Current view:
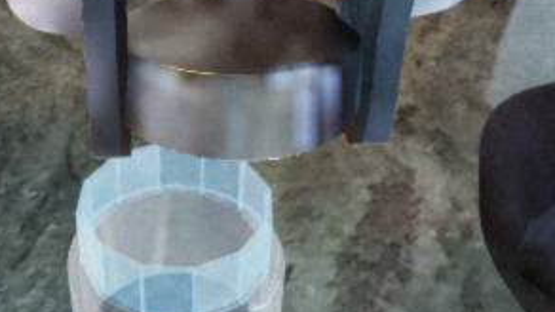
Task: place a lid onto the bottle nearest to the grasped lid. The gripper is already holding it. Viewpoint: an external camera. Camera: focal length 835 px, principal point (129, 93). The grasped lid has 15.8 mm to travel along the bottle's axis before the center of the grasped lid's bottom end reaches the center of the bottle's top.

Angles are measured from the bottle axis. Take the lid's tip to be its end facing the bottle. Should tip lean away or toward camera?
away

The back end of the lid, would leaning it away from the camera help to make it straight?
No

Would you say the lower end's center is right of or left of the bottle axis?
Right

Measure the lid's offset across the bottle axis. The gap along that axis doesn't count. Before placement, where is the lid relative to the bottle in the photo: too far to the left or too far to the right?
It's too far to the right.

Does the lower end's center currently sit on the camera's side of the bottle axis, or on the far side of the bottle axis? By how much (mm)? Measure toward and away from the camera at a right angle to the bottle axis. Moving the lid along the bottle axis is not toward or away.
Far side, 9 mm

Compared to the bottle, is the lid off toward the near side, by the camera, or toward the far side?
Toward the far side, 9 mm.
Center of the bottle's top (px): (174, 201)
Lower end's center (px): (234, 105)
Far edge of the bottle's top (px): (178, 142)
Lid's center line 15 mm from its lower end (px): (236, 29)
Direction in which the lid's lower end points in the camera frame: [0.03, 0.91, 0.42]
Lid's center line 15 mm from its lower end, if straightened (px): (236, 34)
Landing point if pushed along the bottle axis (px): (231, 173)
